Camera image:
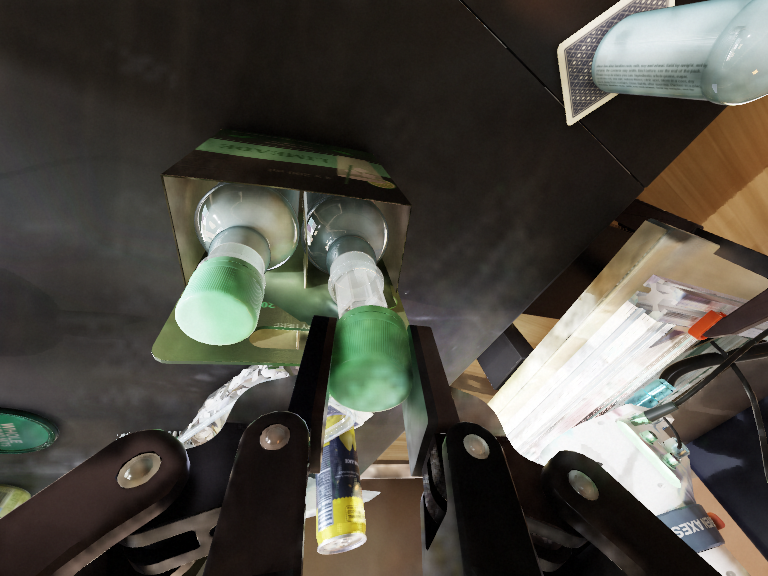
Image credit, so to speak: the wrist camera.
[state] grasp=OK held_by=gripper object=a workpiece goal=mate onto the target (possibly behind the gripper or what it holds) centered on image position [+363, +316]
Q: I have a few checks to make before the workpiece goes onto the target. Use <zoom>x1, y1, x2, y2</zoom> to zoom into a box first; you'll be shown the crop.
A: <zoom>230, 250, 440, 460</zoom>
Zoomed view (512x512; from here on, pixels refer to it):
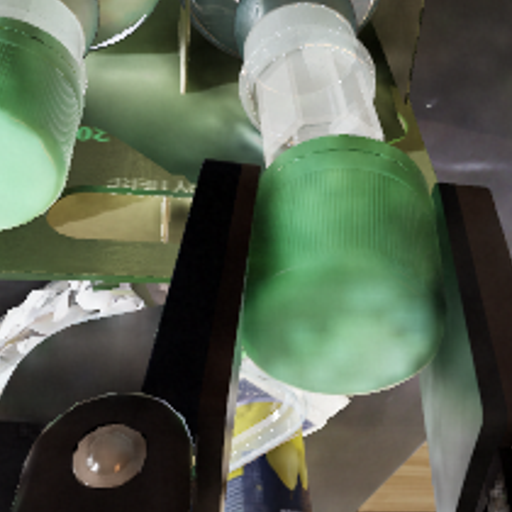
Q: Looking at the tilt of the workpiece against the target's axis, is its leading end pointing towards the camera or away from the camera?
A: Away
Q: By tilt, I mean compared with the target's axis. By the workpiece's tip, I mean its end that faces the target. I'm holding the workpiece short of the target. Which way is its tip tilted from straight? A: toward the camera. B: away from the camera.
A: B
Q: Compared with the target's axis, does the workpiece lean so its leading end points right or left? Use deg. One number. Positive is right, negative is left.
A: 9
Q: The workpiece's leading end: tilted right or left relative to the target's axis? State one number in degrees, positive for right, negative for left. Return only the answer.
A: 9
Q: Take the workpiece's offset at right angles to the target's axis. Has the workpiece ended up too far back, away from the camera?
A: No
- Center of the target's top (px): [325, 161]
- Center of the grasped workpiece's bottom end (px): [343, 203]
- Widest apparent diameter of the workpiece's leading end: 174 px
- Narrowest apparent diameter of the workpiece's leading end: 131 px
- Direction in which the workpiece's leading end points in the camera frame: [-0.03, -0.54, 0.84]
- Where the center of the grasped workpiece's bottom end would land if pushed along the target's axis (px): [328, 138]
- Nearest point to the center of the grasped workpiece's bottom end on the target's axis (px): [340, 227]
